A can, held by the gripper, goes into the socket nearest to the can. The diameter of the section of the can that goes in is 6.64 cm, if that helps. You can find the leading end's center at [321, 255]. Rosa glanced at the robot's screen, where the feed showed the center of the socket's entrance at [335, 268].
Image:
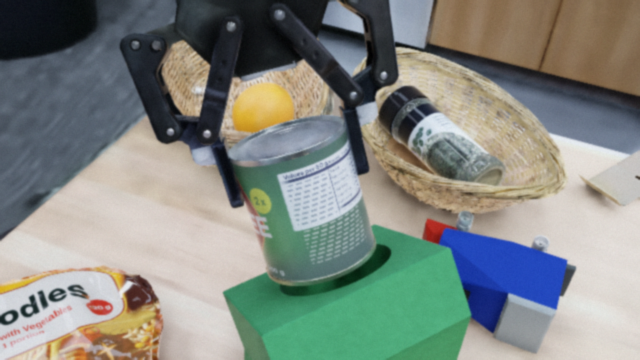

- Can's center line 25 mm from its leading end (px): [310, 218]
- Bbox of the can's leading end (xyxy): [267, 229, 376, 286]
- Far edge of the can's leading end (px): [314, 234]
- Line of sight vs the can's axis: 64°
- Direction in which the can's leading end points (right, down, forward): [0.26, 0.91, 0.33]
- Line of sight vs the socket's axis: 72°
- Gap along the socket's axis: 10.6 mm
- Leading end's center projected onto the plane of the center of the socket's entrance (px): [327, 272]
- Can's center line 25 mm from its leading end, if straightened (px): [307, 216]

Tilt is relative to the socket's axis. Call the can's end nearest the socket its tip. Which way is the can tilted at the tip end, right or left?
Left

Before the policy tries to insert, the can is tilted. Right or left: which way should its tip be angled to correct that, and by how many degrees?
Right, 3 degrees

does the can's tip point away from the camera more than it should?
yes

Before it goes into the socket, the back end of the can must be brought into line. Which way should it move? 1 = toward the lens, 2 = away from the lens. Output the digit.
2
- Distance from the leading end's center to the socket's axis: 5.4 mm
